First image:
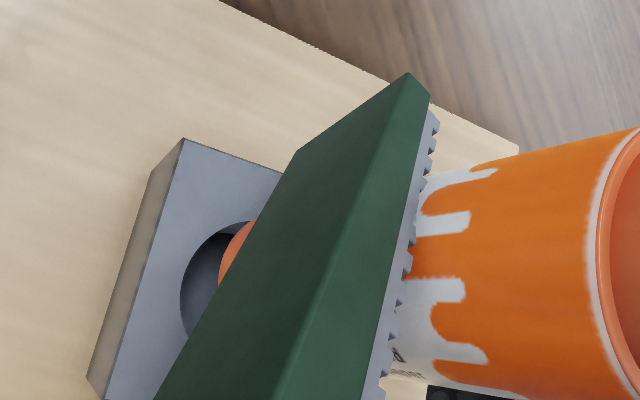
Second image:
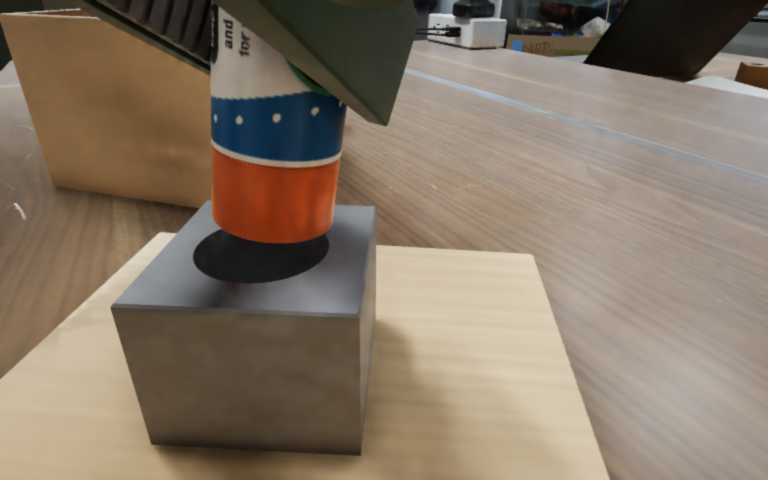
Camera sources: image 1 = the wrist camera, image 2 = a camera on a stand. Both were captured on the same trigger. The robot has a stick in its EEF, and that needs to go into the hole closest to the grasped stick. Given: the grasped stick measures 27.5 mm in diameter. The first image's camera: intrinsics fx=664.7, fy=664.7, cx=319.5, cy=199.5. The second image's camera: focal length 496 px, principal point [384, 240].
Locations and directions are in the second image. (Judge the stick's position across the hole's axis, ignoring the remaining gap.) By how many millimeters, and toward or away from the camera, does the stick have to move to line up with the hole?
2.7 mm toward the camera.
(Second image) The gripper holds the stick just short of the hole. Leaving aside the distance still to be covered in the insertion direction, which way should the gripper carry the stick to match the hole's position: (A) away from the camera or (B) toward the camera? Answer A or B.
B
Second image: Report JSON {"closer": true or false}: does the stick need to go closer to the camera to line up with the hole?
{"closer": true}
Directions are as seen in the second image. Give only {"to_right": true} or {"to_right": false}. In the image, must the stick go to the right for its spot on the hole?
{"to_right": false}
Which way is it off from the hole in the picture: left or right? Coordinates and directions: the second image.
Right
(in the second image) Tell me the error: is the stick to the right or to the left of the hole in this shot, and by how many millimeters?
To the right, 3.2 millimeters
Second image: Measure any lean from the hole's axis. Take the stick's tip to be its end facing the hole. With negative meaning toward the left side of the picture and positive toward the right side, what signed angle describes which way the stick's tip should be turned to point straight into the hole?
+8.0°
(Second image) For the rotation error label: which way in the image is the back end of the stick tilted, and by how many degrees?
Right, 8.0°
